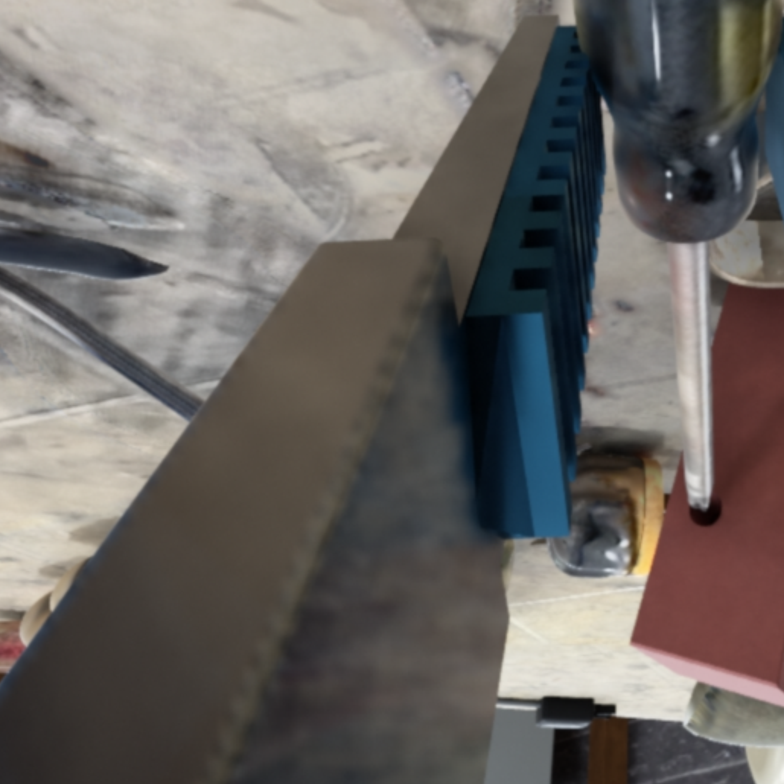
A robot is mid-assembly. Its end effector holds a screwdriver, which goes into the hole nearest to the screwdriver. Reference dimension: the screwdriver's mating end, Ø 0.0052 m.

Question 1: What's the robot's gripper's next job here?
Tilt the screwdriver's rear end 17.0° left, pivoting on its leading end. Then push it straight in.
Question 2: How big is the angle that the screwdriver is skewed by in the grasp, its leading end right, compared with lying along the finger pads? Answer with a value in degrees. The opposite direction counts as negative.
0.8
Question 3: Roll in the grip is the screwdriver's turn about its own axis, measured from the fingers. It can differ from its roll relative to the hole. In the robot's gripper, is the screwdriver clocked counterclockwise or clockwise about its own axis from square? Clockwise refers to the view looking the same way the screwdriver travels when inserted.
Clockwise
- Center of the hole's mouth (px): (705, 508)
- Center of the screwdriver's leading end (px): (700, 505)
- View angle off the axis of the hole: 25.3°
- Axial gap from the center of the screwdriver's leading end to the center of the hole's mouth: 2.3 mm
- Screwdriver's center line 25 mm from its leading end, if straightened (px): (658, 459)
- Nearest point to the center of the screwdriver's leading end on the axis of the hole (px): (702, 504)
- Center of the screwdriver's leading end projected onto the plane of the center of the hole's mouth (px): (704, 509)
